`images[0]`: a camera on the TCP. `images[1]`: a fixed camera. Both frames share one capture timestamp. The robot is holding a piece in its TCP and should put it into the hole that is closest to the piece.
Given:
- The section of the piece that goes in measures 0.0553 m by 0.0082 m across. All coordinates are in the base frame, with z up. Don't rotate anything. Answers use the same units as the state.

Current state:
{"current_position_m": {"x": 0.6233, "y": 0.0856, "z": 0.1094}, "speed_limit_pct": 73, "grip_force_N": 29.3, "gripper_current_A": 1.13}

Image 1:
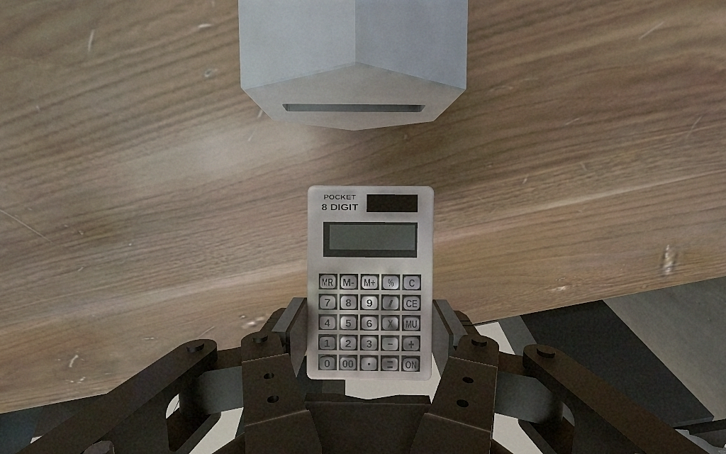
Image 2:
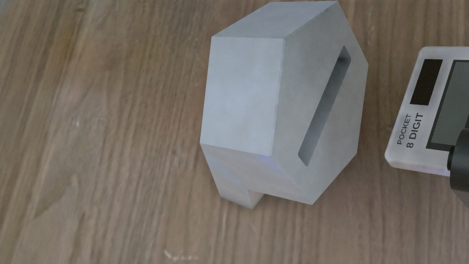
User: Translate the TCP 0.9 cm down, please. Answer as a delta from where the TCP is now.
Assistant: {"x": 0.0000, "y": 0.0000, "z": -0.0090}
